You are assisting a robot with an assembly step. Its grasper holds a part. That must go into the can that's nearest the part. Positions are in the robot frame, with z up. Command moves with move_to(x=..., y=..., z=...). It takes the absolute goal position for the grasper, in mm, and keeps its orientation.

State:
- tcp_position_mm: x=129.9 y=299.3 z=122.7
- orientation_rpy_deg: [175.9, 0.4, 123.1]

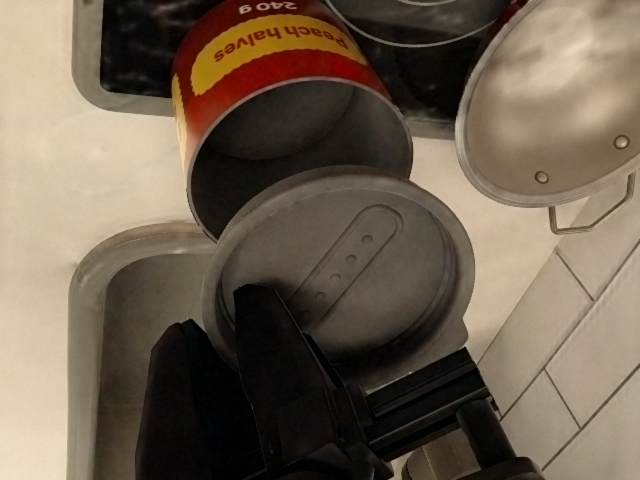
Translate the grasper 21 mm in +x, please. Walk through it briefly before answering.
Now at x=129.9 y=299.3 z=122.7
Move by x=21.0 y=0.0 z=0.0
x: 129.9 + 21.0 = 150.9
y: 299.3 + 0.0 = 299.3
z: 122.7 + 0.0 = 122.7
=> move_to(x=150.9, y=299.3, z=122.7)

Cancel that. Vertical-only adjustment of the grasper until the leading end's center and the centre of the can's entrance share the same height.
move_to(x=129.9, y=299.3, z=88.9)
